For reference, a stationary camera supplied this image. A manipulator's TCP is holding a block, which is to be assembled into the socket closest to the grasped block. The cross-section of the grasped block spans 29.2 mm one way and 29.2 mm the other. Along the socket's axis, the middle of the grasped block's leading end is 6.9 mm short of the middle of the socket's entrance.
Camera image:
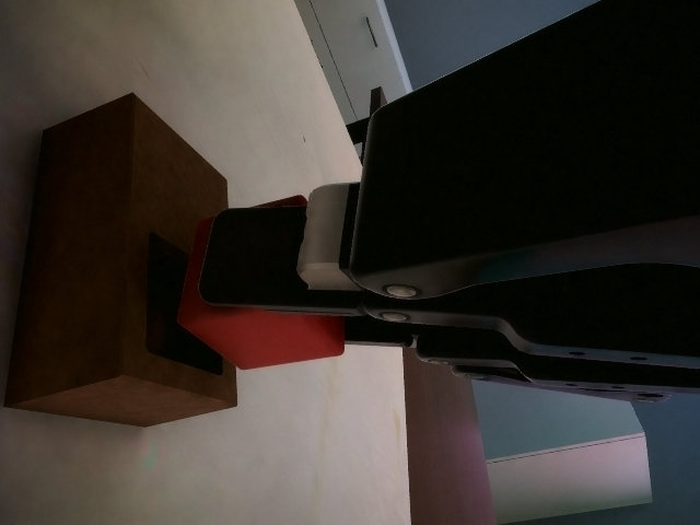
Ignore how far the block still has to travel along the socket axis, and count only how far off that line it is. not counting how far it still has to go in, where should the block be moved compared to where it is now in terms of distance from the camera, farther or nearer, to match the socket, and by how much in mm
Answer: nearer, 3.6 mm

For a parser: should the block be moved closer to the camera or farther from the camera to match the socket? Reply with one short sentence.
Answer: It should be moved closer to the camera.

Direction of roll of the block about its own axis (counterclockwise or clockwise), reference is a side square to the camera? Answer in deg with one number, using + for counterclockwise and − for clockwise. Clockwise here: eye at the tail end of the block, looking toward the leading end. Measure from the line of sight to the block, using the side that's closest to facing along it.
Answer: -35

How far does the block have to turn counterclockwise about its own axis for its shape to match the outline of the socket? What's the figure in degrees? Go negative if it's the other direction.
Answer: 11

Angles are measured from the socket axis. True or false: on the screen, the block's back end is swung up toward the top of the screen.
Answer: False

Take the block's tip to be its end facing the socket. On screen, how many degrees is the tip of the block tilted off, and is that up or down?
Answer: 4°, up
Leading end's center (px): (218, 297)
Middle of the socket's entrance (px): (187, 306)
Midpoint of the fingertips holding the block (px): (251, 279)
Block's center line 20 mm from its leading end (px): (290, 282)
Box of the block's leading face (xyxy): [172, 217, 252, 372]
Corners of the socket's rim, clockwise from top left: (149, 229), (219, 273), (222, 376), (145, 351)
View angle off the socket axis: 58 degrees
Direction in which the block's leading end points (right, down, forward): [-0.94, 0.19, 0.28]
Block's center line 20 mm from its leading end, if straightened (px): (289, 276)
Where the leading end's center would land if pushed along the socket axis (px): (195, 303)
